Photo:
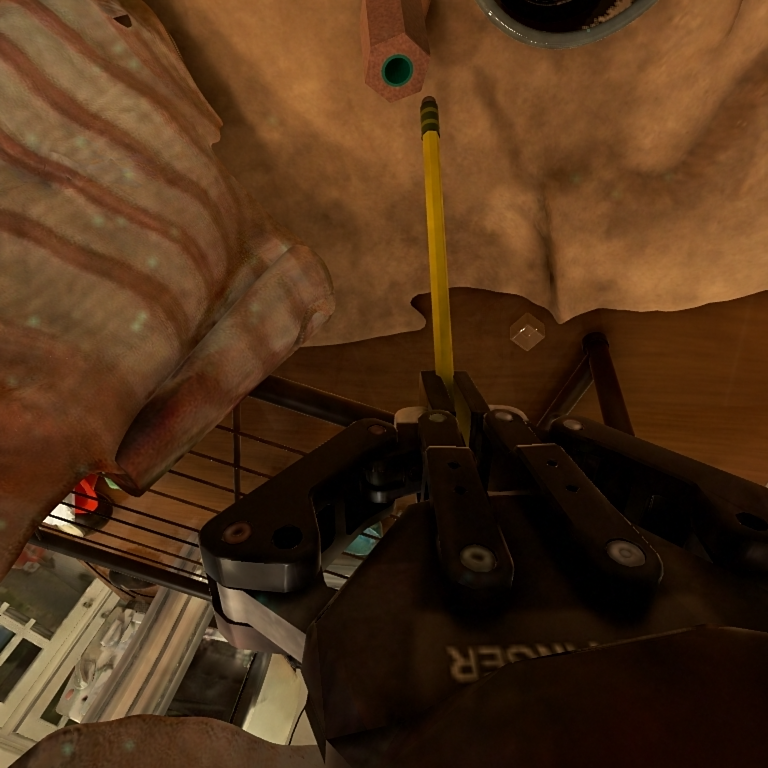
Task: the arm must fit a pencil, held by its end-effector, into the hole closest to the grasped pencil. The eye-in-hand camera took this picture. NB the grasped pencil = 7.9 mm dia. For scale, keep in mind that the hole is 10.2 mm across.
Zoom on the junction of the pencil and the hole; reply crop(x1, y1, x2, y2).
crop(360, 30, 510, 180)
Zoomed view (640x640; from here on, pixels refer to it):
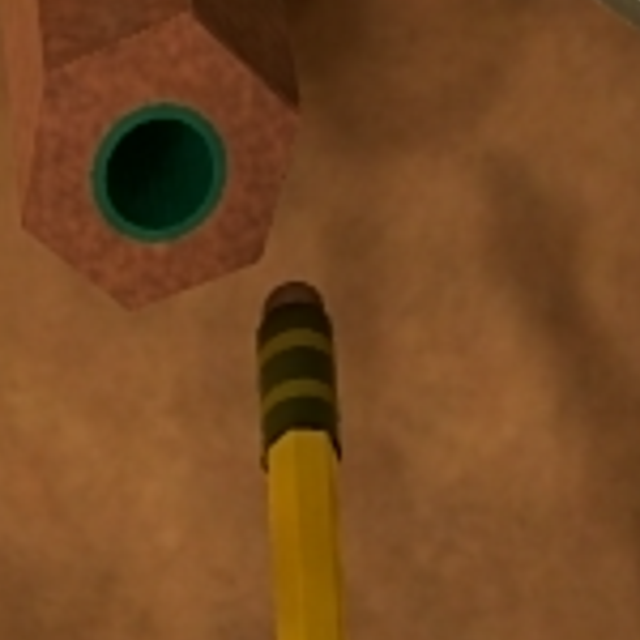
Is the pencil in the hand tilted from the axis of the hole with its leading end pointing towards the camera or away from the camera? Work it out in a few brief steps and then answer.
If it were straight, the pencil would be seen about 38° from end-on
It's seen about 47° from end-on
Its tail end leans 47 - 38 = 9° away from the camera, so its leading end points towards the camera
=> towards
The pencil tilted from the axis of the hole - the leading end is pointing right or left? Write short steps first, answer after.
Leading end at (292, 301)
30 mm back along its center line: (308, 566)
If it were straight, that would be at (329, 527)
The difference has a component of 25.4 px left
At about 10.6 px/mm, that's 25.4 / 10.6 = 2.4 mm
Its tail end leans asin(2.4 / 30) = 5° that way, so its leading end points right
=> right
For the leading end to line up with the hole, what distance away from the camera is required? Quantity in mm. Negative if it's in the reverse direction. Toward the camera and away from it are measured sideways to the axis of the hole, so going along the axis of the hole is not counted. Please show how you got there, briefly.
Leading end at (292, 301), hole at (159, 175)
Gap along the axis ≈ 0.4 mm
Pushed straight in, it lands at (291, 298)
Its miss has a component of 153.7 px away from the camera
Scale that way ≈ 9.91 px/mm
Offset = 153.7 / 9.91 = 15.5 mm
=> -15.5
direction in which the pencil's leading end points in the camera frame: [-0.03, -0.98, 0.18]
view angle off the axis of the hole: 35 degrees
